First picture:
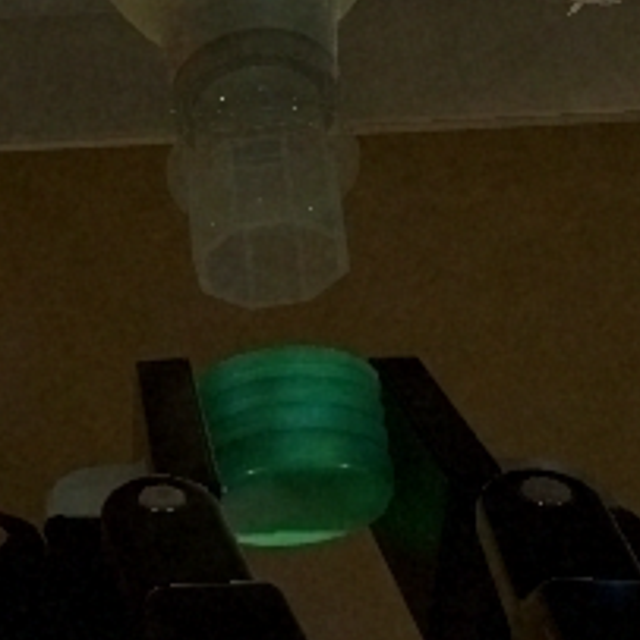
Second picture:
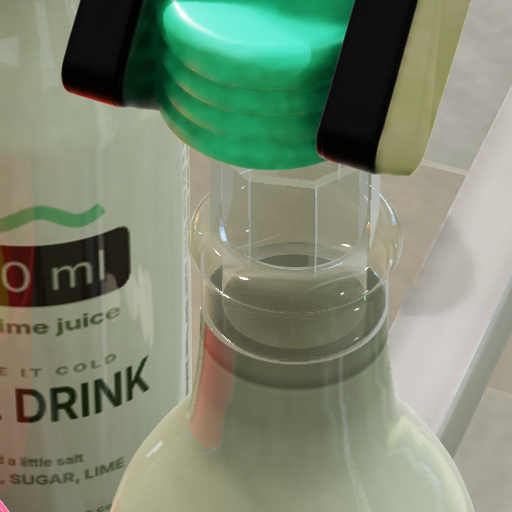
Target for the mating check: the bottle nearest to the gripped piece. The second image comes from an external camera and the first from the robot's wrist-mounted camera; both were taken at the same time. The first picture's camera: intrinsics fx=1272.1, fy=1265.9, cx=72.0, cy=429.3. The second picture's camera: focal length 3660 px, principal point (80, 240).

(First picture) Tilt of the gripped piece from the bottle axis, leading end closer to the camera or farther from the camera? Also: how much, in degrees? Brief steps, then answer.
If it were straight, the gripped piece would be seen about 60° from end-on
It's seen about 62° from end-on
Its tail end leans 62 - 60 = 2° farther from the camera, so its leading end points closer to the camera
Answer: 2° closer
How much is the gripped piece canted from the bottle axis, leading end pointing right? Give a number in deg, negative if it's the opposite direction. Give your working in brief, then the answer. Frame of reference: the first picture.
Leading end at (280, 392)
10 mm back along its center line: (288, 461)
If it were straight, that would be at (286, 460)
The difference has a component of 1.5 px right
At about 7.99 px/mm, that's 1.5 / 7.99 = 0.2 mm
Its tail end leans asin(0.2 / 10) = 1° that way, so its leading end points left
Answer: -1
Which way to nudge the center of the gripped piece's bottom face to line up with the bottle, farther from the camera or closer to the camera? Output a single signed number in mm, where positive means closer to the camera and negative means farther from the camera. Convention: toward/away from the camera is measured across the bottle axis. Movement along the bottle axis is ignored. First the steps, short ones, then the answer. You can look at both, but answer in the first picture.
The first picture: leading end at (280, 392), bottle at (271, 264)
The second picture: leading end at (270, 100), bottle at (295, 134)
Let g be the gap along the axis, d the offset away from the first picture's camera, and s the offset to the right in the first picture
s ≈ -0.5 mm
In the first picture it looks 16.8 mm out along the axis: 0.81 g + 0.58 d = 16.8
In the second picture it looks 3.8 mm out along the axis: 0.79 g - 0.6 d - 0.14 s = 3.8
Solving: g = 13.0 mm, d = 10.9 mm
Answer: 10.9
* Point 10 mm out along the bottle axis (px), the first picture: (278, 329)
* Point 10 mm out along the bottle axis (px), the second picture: (296, 66)
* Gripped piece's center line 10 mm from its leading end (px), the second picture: (272, 31)
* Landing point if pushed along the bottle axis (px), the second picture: (270, 189)
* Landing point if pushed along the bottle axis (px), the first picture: (272, 310)
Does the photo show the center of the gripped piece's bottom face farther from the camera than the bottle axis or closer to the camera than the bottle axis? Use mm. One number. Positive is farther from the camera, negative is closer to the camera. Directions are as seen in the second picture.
-10.3
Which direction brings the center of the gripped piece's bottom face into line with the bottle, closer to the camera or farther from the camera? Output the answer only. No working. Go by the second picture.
Farther
